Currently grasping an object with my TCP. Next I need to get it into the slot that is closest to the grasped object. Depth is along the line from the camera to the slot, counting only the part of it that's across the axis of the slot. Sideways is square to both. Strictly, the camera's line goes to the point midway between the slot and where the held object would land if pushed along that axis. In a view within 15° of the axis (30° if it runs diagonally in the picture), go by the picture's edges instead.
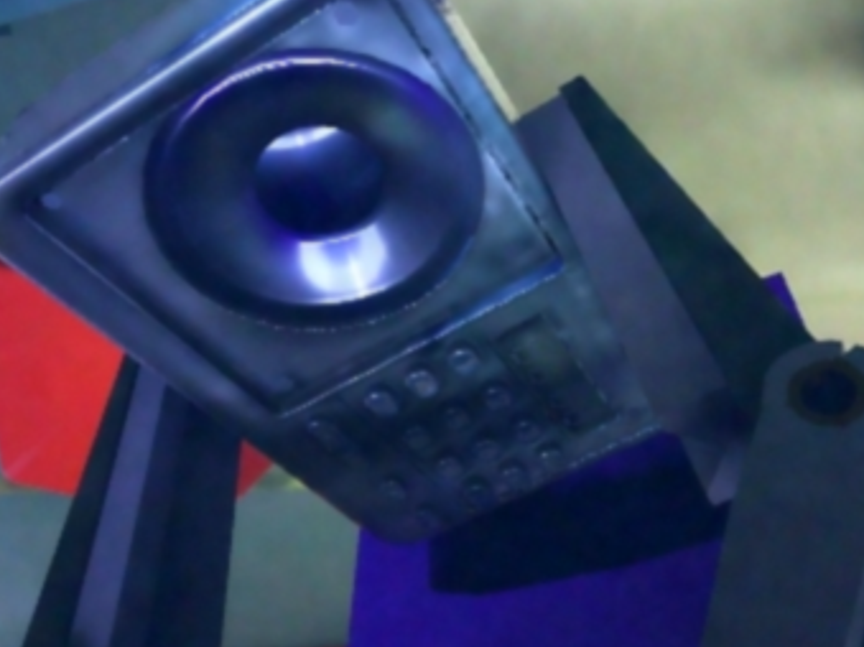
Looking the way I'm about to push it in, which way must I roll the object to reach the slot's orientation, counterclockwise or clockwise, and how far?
Clockwise, 11°.

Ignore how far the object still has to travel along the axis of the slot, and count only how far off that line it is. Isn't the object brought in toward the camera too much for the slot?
No

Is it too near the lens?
No
